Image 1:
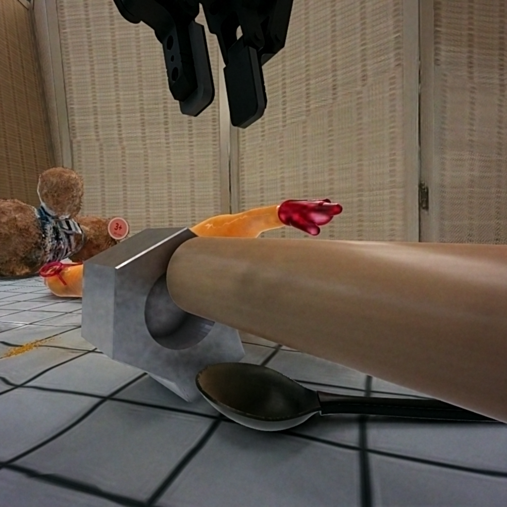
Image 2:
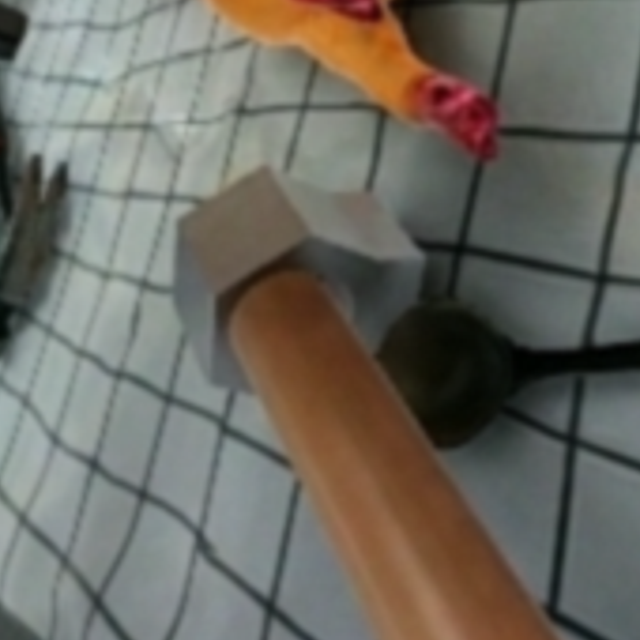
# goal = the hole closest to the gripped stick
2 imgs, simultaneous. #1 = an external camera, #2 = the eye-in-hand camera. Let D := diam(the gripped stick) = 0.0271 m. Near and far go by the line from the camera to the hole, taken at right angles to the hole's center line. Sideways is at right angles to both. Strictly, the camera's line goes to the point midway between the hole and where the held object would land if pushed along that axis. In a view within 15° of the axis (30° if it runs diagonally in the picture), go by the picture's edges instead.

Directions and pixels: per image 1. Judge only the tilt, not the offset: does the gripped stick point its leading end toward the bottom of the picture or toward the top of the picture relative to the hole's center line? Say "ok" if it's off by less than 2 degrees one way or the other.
ok
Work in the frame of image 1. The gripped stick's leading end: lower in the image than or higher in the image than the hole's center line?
Higher
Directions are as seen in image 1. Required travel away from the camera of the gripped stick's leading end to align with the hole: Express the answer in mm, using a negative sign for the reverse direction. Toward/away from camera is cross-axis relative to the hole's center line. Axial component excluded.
-0.2
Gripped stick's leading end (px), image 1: [200, 274]
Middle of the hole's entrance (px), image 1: [184, 307]
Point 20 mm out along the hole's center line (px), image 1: [218, 316]
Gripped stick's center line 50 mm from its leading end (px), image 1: [313, 295]
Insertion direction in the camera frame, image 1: [-0.67, -0.04, 0.74]
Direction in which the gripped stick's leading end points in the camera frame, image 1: [-0.66, -0.05, 0.75]
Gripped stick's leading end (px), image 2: [278, 314]
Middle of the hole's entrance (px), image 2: [301, 324]
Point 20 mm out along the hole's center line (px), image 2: [332, 377]
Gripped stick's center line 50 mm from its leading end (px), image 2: [369, 471]
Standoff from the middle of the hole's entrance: 4.3 mm
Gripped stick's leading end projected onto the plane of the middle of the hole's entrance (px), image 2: [272, 303]
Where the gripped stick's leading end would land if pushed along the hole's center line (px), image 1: [193, 273]
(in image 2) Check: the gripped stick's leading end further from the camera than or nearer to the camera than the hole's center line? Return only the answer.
Nearer
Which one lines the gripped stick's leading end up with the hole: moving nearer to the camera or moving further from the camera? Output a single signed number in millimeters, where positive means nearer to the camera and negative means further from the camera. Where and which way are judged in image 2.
-11.6
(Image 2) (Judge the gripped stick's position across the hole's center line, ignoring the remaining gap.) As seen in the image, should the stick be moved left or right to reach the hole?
Right
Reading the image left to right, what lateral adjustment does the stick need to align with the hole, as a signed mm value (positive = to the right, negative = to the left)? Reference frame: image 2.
+3.6 mm
